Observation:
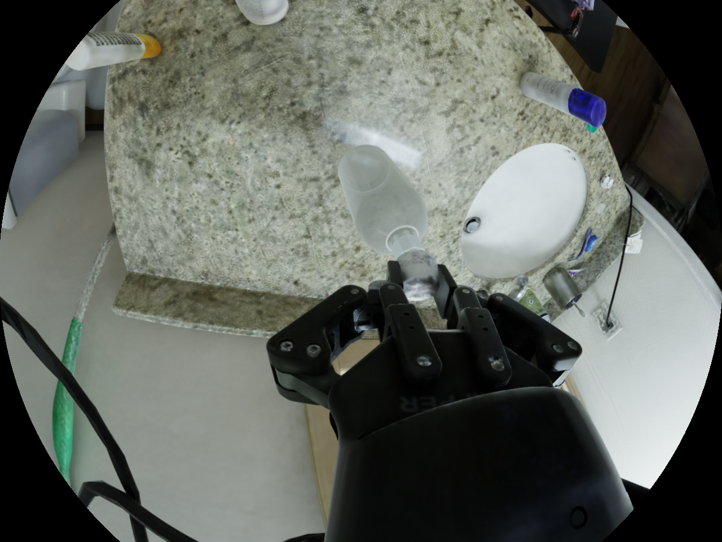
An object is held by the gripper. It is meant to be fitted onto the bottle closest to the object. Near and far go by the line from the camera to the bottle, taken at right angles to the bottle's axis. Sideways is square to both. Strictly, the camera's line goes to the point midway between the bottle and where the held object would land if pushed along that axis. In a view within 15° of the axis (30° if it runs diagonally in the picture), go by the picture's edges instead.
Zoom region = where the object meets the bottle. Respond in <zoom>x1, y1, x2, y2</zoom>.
<zoom>360, 230, 460, 330</zoom>
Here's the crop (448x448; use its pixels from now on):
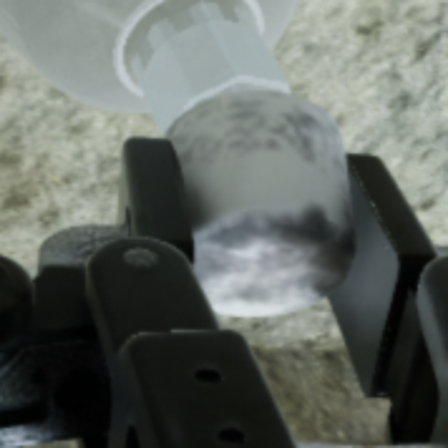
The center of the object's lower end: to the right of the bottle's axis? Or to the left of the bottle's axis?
right
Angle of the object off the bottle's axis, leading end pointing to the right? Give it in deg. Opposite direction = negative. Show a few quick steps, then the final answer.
Leading end at (251, 152)
20 mm back along its center line: (260, 260)
If it were straight, that would be at (299, 249)
The difference has a component of 40.4 px to the left
At about 6.94 px/mm, that's 40.4 / 6.94 = 5.8 mm
Its tail end leans asin(5.8 / 20) = 17° that way, so its leading end points to the right
Answer: 17
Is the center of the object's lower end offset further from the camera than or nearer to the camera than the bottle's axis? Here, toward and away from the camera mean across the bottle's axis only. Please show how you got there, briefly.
Leading end at (251, 152), bottle at (233, 129)
Gap along the axis ≈ 8.1 mm
Pushed straight on, it lands at (233, 116)
Its miss has a component of 10.8 px nearer to the camera
Scale that way ≈ 4.1 px/mm
Offset = 10.8 / 4.1 = 2.6 mm
Answer: nearer
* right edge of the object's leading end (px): (340, 130)
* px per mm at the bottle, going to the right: 6.2
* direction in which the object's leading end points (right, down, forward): [0.07, -0.80, 0.60]
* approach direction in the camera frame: [-0.20, -0.71, 0.67]
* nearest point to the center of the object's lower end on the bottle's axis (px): (250, 164)
